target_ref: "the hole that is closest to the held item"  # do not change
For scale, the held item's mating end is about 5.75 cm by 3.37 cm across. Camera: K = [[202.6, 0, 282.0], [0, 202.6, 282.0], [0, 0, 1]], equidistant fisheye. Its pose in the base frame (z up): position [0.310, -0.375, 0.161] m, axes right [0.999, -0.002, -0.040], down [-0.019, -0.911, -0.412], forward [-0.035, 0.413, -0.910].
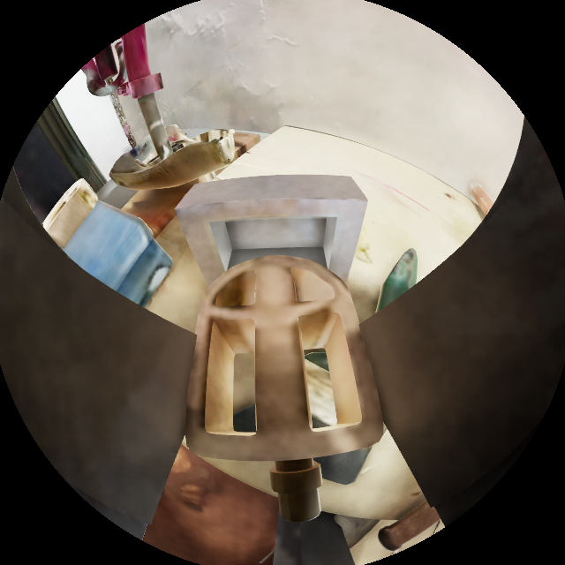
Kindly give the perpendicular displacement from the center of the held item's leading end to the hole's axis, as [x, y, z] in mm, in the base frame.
[0.1, 2.8, 10.1]
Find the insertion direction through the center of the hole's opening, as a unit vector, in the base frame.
[0.00, 0.96, -0.26]
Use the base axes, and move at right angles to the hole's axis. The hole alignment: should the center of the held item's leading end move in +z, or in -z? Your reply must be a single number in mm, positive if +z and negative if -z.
10.1
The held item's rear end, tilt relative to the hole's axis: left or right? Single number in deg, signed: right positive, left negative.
3.9
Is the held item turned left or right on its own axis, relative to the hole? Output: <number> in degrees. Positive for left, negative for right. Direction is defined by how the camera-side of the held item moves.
-0.6
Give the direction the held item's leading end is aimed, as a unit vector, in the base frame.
[-0.07, 0.96, -0.27]
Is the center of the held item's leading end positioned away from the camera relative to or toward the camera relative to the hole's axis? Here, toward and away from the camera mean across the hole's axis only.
away
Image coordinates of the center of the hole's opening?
[274, 247]
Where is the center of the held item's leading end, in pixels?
[274, 279]
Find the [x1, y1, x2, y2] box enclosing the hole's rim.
[209, 217, 337, 273]
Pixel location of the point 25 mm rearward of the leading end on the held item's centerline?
[277, 322]
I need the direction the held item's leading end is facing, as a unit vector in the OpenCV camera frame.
[-0.06, -0.76, 0.65]
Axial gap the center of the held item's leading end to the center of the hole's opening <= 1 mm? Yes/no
no
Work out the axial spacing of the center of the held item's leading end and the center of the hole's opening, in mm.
12.6
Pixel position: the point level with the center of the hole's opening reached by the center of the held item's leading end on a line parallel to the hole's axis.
[275, 262]
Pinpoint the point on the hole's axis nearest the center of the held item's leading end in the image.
[273, 265]
